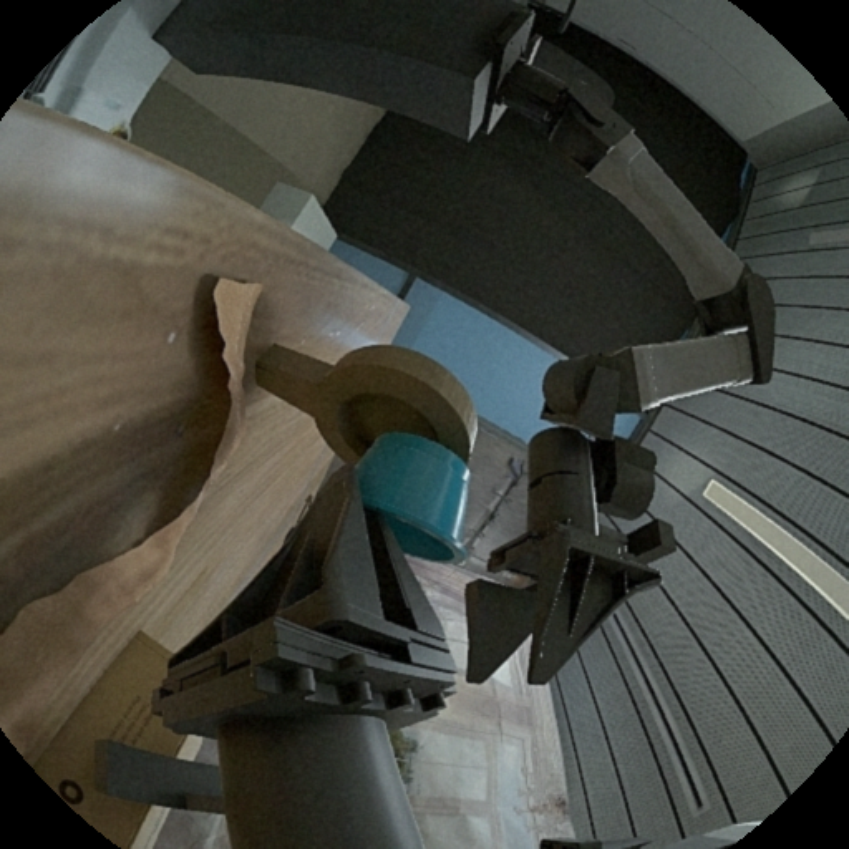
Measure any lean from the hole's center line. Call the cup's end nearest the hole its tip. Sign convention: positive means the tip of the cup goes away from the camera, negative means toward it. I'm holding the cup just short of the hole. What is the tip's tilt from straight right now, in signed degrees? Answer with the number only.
-13

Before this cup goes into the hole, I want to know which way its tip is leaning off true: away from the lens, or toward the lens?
Toward the lens

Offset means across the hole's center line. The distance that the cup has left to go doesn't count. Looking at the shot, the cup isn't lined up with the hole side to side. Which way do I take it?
Left
